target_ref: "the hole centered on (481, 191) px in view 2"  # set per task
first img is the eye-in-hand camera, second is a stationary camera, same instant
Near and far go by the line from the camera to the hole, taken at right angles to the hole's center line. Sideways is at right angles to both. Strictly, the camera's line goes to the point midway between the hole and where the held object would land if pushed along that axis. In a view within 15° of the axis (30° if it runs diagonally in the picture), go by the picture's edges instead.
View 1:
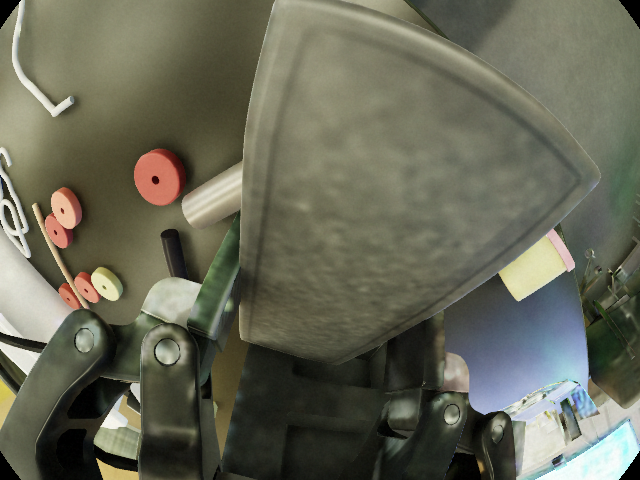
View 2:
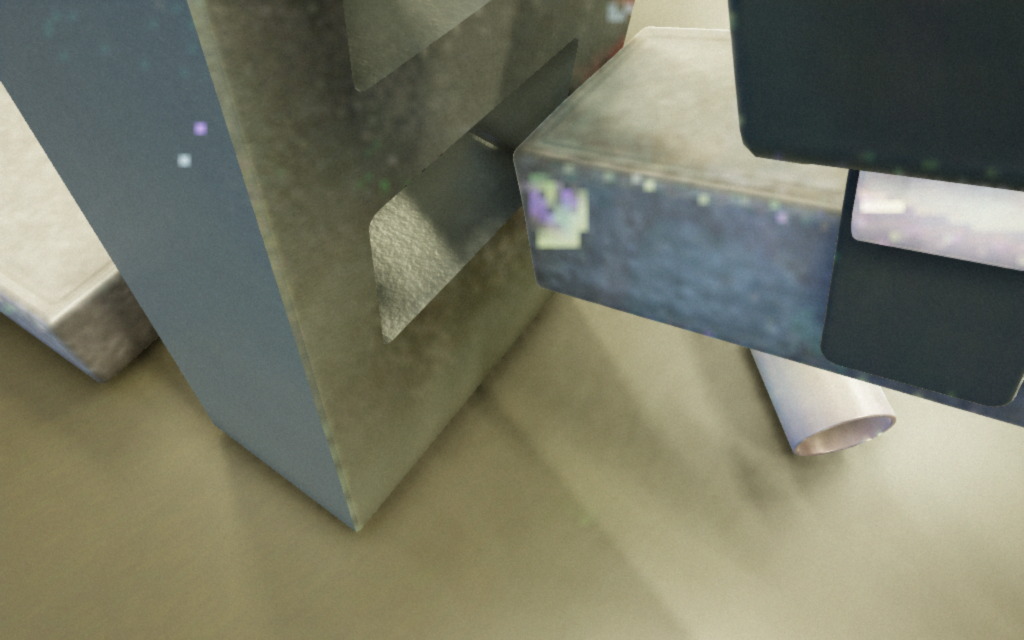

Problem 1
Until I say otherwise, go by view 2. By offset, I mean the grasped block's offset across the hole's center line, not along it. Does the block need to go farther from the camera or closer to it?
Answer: Closer to the camera, by 25.9 mm.

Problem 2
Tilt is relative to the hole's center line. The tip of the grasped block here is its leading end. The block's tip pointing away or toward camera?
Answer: away

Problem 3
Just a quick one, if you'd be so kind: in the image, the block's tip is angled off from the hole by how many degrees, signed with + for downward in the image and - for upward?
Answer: +15.0°

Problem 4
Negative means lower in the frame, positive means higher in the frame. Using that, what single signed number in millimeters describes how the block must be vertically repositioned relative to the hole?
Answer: -14.6 mm

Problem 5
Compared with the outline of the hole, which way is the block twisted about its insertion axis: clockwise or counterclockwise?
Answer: It's twisted clockwise.
